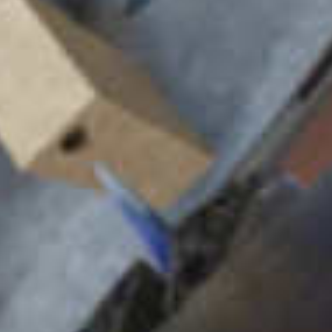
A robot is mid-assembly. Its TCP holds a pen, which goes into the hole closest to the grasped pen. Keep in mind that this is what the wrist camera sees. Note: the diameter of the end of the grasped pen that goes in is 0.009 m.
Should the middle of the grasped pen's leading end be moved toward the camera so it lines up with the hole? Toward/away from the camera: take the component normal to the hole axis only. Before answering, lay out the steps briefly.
Leading end at (95,161), hole at (77,138)
Gap along the axis ≈ 10.5 mm
Pushed straight in, it lands at (75,133)
Its miss has a component of 5.8 px toward the camera
Scale that way ≈ 1.95 px/mm
Offset = 5.8 / 1.95 = 3.0 mm
Answer: no
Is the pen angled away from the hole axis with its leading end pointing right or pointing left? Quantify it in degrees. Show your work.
Leading end at (95,161)
20 mm back along its center line: (143,220)
If it were straight, that would be at (137,221)
The difference has a component of 5.9 px right
At about 4.21 px/mm, that's 5.9 / 4.21 = 1.4 mm
Its tail end leans asin(1.4 / 20) = 4° that way, so its leading end points left
Answer: left, 4°
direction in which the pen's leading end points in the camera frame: [-0.64, -0.64, 0.42]
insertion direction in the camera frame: [-0.57, -0.63, 0.53]
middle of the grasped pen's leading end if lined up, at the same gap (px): (97,167)
